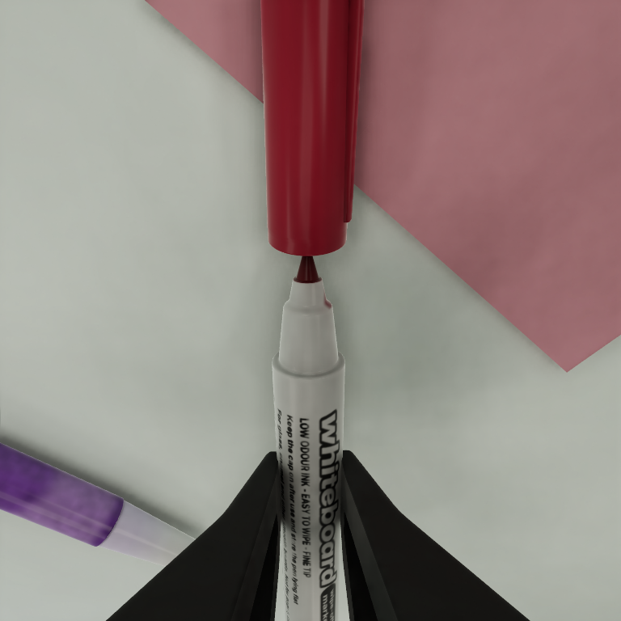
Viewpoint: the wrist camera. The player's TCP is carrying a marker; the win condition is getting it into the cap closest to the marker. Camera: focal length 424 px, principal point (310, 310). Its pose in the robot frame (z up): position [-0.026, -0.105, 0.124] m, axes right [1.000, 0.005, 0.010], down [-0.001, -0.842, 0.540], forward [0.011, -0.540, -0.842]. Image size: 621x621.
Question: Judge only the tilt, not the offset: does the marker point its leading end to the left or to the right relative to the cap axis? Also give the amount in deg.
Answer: Left, 0.7°

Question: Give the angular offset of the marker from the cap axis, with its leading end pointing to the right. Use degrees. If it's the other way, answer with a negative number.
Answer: -0.7

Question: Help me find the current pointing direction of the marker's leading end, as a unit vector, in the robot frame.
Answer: [-0.01, 0.98, -0.18]

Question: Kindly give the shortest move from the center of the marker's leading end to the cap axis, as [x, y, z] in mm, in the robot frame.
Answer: [0.0, 0.0, 0.0]

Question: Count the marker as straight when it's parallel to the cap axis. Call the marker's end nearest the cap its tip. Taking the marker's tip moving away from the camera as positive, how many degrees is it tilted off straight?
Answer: 10.9°

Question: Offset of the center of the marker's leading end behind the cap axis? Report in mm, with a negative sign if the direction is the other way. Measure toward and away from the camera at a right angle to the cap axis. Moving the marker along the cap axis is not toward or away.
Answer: 0

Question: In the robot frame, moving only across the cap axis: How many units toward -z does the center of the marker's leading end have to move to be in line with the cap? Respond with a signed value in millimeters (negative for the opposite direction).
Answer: 0

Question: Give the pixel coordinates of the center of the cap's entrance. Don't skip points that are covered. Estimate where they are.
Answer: (307, 239)

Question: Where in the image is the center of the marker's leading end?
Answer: (307, 249)

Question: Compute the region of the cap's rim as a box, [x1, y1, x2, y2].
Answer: [272, 226, 341, 254]

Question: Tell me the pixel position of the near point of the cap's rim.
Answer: (307, 254)

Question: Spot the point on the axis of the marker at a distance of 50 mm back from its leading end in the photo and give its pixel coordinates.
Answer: (309, 448)

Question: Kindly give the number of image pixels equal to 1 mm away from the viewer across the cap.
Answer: 2.0

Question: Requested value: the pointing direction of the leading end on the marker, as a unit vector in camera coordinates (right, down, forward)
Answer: [-0.01, -0.93, -0.38]

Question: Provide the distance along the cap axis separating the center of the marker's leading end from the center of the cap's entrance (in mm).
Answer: 2 mm

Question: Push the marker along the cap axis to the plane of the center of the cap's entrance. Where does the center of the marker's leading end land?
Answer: (307, 239)
